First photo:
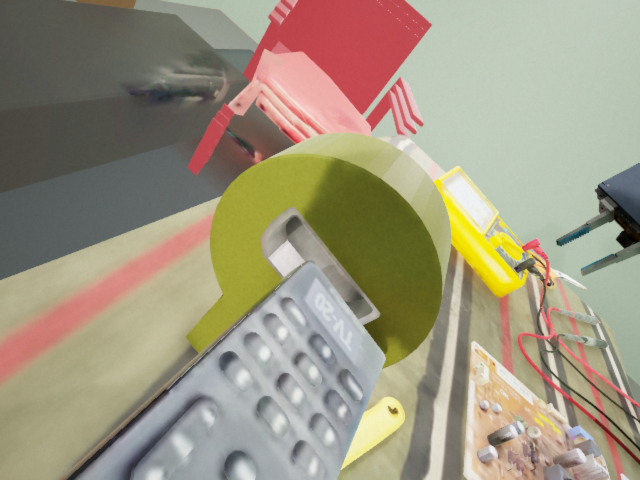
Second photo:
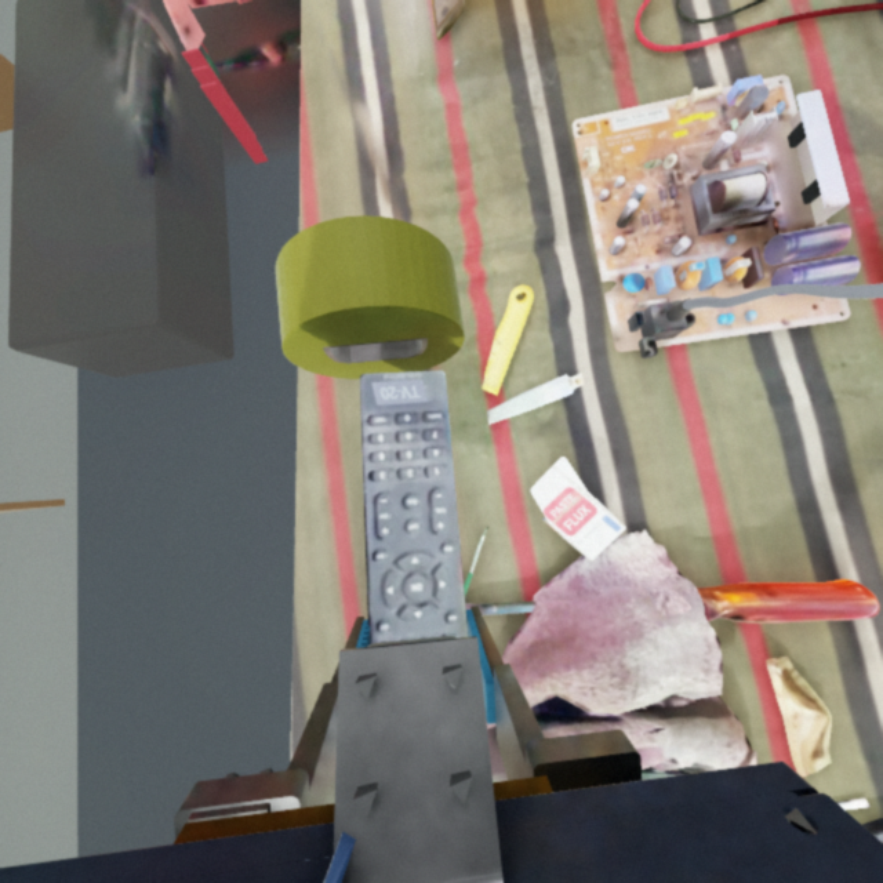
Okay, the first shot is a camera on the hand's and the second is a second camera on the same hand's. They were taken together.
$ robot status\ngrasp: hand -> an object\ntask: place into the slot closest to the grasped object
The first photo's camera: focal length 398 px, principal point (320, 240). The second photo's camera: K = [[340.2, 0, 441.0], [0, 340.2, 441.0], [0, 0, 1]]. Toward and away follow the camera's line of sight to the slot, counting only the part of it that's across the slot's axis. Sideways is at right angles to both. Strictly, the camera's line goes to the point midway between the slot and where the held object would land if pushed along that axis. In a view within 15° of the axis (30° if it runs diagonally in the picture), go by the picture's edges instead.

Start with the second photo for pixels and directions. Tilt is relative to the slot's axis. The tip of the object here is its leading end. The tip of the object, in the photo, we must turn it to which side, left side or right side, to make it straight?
left
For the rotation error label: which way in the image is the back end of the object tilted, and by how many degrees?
Left, 3°
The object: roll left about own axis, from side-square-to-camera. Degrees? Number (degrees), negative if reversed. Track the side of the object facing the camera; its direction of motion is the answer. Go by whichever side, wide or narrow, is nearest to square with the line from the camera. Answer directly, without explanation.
0
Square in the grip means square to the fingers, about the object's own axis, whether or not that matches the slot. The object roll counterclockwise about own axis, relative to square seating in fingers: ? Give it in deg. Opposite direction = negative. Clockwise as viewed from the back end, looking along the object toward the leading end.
-1
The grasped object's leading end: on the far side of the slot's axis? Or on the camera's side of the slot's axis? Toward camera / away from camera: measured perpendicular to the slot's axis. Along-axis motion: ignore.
camera's side
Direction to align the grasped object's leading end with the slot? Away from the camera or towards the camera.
away
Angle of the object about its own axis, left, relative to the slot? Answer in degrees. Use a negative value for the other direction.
0
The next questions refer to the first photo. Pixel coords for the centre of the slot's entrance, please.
(314, 276)
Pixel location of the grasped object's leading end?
(330, 318)
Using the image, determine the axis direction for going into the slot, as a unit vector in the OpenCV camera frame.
[0.35, -0.41, 0.84]
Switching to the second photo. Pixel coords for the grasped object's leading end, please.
(403, 377)
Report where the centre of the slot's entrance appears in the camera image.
(378, 352)
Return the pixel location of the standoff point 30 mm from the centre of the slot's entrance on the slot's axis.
(384, 405)
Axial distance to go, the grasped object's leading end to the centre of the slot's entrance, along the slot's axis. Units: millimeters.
17.6 mm
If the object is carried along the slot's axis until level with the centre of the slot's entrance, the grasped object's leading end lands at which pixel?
(399, 345)
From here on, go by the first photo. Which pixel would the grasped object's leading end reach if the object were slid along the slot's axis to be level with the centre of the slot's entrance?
(345, 292)
